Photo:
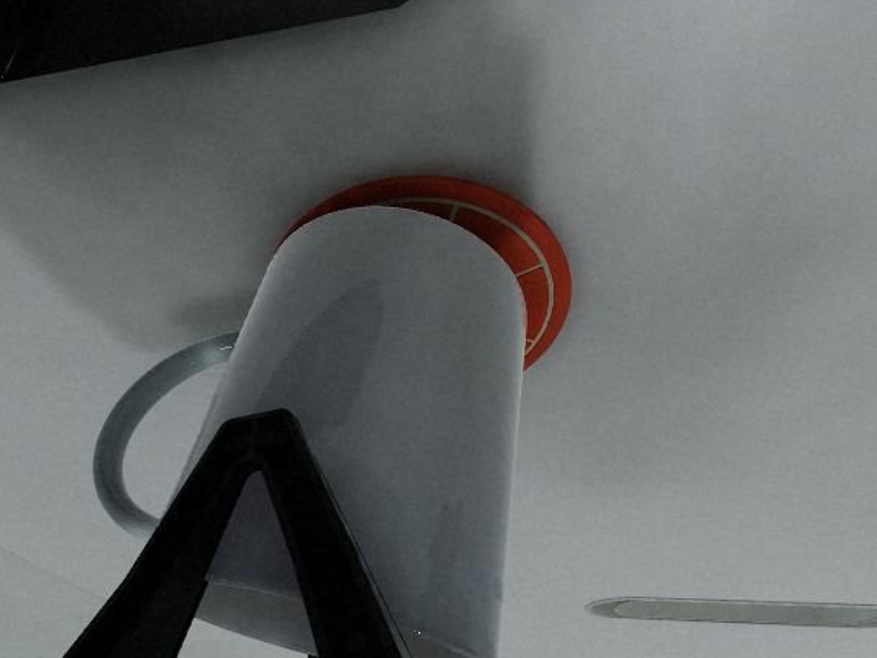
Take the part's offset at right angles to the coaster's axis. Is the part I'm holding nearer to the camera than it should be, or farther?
It's nearer than it should be.

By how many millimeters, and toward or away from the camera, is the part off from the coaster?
12.7 mm toward the camera.

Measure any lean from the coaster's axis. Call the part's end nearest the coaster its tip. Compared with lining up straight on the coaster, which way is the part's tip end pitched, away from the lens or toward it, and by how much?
Toward the lens, 2°

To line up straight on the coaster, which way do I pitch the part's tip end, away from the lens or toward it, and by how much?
Away from the lens, 2°

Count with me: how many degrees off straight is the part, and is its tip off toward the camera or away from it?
2 degrees, toward the camera.

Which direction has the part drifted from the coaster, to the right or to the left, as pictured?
It has drifted to the left.

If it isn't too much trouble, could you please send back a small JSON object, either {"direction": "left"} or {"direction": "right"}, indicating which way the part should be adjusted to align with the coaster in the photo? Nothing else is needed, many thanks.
{"direction": "right"}

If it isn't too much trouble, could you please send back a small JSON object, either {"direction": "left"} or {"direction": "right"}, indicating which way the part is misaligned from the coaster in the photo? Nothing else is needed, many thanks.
{"direction": "left"}

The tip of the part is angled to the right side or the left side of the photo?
It is angled to the right side.

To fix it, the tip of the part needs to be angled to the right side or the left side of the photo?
It needs to be angled to the left side.

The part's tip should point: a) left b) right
a
